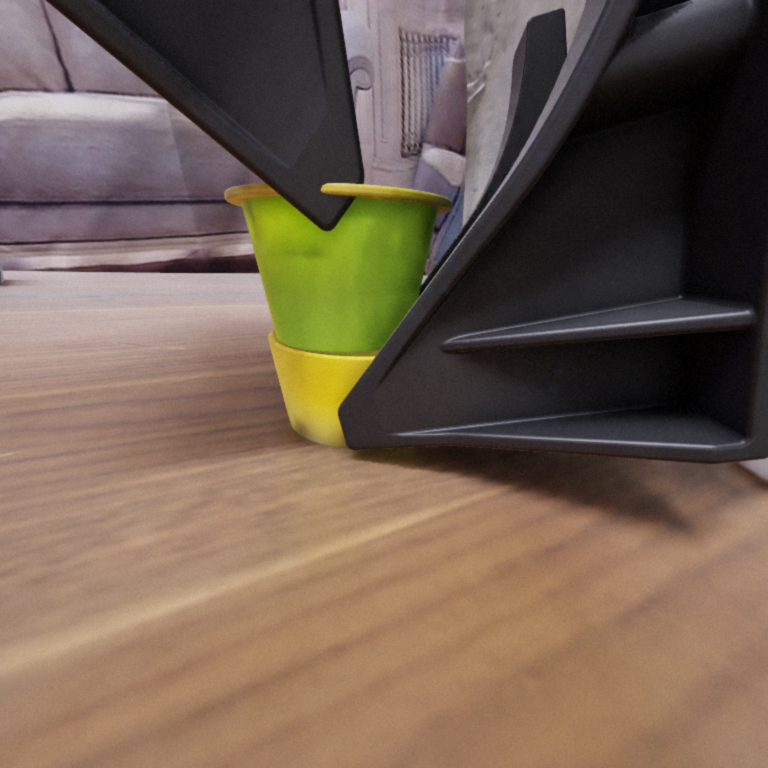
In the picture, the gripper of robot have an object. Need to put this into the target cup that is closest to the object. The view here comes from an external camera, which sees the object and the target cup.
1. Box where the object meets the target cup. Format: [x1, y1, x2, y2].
[180, 130, 520, 470]
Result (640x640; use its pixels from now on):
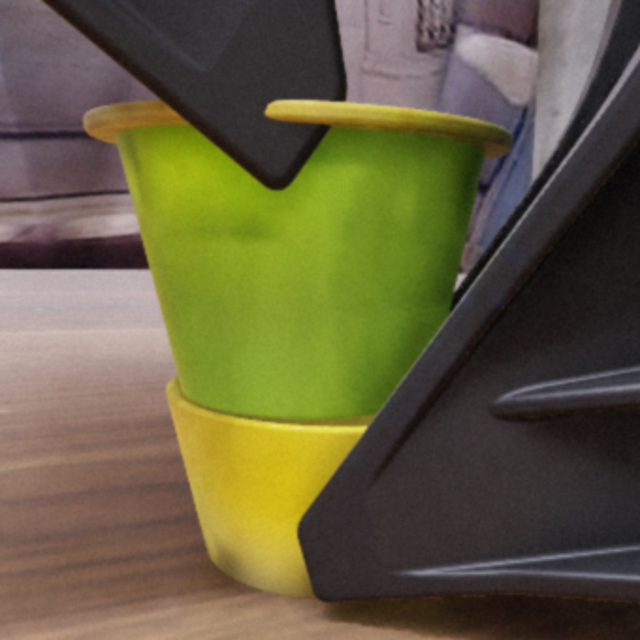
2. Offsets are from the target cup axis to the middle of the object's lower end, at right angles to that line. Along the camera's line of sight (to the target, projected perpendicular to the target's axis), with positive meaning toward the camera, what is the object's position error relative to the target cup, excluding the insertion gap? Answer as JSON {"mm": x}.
{"mm": 3.8}
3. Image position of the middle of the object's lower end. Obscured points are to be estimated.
(309, 384)
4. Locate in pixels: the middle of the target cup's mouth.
(331, 384)
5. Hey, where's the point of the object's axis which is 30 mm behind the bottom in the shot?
(306, 175)
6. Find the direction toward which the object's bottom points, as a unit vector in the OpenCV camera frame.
[-0.03, 0.93, 0.37]
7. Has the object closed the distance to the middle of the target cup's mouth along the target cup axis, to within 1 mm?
Yes
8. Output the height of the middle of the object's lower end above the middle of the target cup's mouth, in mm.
0.7 mm
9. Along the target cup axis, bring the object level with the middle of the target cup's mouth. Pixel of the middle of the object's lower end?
(309, 389)
